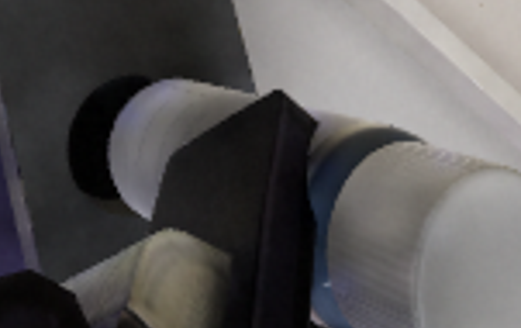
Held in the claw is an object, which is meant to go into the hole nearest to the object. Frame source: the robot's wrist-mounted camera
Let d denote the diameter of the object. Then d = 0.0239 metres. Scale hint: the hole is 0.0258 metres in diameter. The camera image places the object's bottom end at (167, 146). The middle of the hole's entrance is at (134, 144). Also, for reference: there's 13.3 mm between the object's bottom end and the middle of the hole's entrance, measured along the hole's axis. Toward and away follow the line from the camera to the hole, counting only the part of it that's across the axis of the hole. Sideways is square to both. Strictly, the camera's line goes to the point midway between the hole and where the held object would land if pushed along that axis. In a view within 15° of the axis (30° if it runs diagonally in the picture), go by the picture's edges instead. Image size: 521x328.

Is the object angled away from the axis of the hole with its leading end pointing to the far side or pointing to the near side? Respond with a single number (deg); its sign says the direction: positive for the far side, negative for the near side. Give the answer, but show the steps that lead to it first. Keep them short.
If it were straight, the object would be seen about 18° from end-on
It's seen about 26° from end-on
Its rear end leans 26 - 18 = 8° to the far side, so its leading end points to the near side
=> -8
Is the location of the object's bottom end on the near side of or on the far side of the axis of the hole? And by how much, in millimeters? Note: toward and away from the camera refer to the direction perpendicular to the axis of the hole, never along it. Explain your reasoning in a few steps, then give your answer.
Leading end at (167, 146), hole at (134, 144)
Gap along the axis ≈ 13.3 mm
Pushed straight in, it lands at (148, 137)
Its miss has a component of 9.4 px to the far side
Scale that way ≈ 5.04 px/mm
Offset = 9.4 / 5.04 = 1.9 mm
=> far side, 1.9 mm
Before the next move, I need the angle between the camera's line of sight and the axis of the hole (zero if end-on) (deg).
16°
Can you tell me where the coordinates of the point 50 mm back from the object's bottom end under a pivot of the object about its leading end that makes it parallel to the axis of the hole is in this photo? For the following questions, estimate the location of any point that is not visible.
(281, 202)
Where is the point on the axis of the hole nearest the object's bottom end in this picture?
(152, 154)
